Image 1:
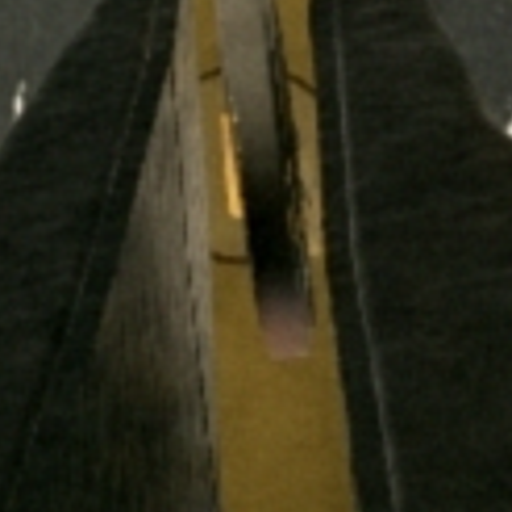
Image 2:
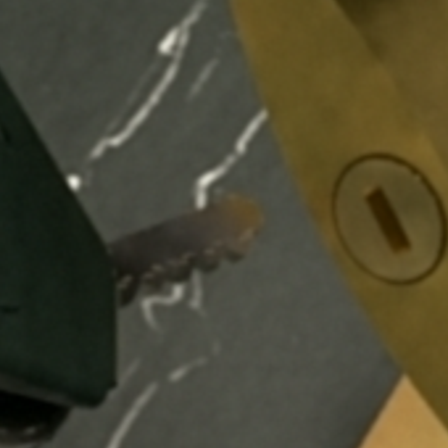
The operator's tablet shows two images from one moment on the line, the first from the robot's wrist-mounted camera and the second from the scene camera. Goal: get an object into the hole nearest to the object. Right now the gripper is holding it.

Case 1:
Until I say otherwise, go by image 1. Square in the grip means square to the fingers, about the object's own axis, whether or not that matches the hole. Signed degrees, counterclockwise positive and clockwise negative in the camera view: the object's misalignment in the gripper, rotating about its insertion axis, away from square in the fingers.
5°
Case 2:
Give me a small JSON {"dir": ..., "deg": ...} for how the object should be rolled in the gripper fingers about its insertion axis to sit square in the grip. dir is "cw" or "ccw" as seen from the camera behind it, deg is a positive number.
{"dir": "cw", "deg": 5}
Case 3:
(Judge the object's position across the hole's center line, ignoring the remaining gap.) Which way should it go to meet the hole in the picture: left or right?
Left
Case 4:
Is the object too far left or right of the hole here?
right
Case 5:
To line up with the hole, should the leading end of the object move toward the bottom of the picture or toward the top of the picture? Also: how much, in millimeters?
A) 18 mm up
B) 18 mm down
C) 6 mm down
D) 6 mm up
D
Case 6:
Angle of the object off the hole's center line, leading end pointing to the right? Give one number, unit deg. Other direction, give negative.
-1
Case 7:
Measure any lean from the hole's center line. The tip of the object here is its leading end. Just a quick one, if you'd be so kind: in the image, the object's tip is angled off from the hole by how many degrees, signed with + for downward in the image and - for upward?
-6°
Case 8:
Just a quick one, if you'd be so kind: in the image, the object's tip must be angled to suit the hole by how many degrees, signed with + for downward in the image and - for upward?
+6°
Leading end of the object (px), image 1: (302, 223)
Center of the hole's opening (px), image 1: (245, 163)
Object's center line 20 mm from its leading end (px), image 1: (281, 177)
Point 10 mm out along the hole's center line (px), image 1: (231, 121)
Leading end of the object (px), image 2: (254, 213)
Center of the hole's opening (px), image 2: (387, 220)
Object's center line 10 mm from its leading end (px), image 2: (176, 244)
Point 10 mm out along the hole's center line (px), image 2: (321, 262)
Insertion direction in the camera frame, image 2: [0.61, -0.46, 0.64]
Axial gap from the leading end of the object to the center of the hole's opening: 11 mm
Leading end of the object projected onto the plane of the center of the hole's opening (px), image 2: (326, 170)
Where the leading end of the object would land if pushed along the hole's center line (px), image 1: (313, 262)
